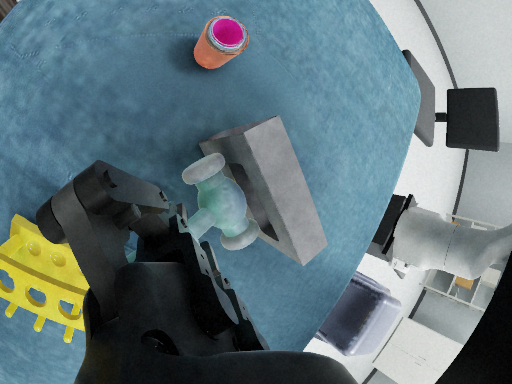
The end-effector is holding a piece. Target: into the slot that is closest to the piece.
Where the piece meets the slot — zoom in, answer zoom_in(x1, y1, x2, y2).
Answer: zoom_in(140, 90, 330, 280)
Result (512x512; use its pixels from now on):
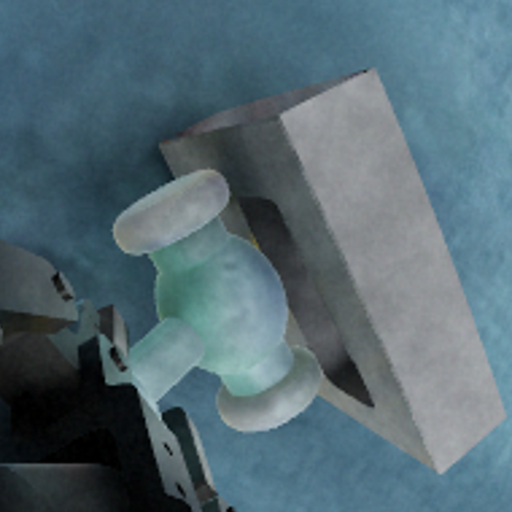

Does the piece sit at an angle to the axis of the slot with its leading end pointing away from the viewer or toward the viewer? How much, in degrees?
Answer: Away, 23 degrees

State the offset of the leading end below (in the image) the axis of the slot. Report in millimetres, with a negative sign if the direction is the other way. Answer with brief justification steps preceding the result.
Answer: Leading end at [259, 270], slot at [306, 304]
Gap along the axis ≈ 6.6 mm
Pushed straight in, it lands at [276, 259]
Its miss has a component of 53.4 px toward the top of the picture
Scale that way ≈ 3.23 px/mm
Offset = 53.4 / 3.23 = 16.5 mm
=> -16.5

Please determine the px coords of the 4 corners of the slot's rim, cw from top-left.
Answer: [232, 195], [277, 198], [381, 414], [326, 381]

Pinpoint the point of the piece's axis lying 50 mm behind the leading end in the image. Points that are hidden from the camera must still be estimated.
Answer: [147, 371]

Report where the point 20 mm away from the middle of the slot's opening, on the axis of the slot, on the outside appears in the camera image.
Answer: [253, 339]

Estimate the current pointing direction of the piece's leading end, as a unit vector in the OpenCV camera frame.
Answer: [0.53, -0.53, 0.66]
